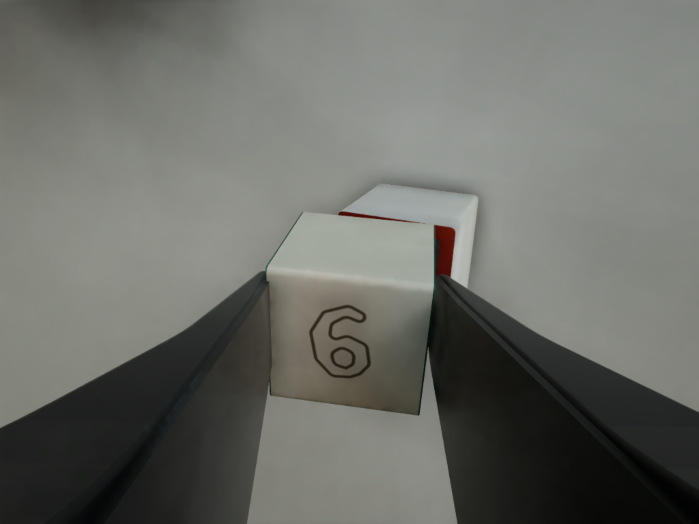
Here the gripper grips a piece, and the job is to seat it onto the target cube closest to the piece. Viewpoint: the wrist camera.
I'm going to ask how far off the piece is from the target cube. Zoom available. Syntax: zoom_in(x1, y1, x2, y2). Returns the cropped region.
zoom_in(200, 100, 480, 380)
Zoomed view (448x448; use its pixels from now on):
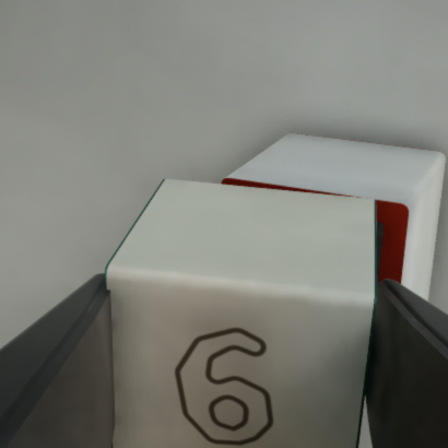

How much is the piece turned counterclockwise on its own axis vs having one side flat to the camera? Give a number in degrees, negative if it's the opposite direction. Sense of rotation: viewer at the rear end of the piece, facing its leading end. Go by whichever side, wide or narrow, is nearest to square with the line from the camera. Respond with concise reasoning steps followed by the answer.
Across its leading end, its midline runs from (165, 268) to (366, 289)
Square to the camera, that would run from (166, 252) to (362, 305)
So it's rolled about 10° counterclockwise
=> 10

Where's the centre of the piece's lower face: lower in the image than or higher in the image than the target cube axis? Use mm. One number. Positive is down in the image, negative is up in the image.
-2.7

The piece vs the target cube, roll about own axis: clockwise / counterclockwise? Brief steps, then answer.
Across its leading end, its midline runs from (165, 268) to (366, 289)
Matched to the target cube, that would run from (165, 271) to (366, 286)
So it's rolled about 2° clockwise
=> Clockwise

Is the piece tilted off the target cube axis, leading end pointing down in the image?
No

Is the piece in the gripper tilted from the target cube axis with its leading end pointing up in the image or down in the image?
Up

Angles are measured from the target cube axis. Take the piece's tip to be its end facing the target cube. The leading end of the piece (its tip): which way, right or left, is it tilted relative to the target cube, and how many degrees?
Left, 14°

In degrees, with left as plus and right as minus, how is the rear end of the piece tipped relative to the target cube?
-14°

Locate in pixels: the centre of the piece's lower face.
(264, 278)

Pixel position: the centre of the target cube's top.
(305, 280)

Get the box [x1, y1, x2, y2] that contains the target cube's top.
[216, 176, 410, 383]

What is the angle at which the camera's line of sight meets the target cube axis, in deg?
29 degrees

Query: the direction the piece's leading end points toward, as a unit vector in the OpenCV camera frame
[0.15, -0.43, 0.89]

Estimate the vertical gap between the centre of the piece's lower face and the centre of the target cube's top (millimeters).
7.6 mm

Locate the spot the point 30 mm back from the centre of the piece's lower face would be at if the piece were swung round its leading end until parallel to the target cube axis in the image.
(173, 373)

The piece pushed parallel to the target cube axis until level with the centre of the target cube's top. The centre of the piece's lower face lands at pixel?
(281, 260)

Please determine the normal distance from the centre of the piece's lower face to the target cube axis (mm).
4.8 mm
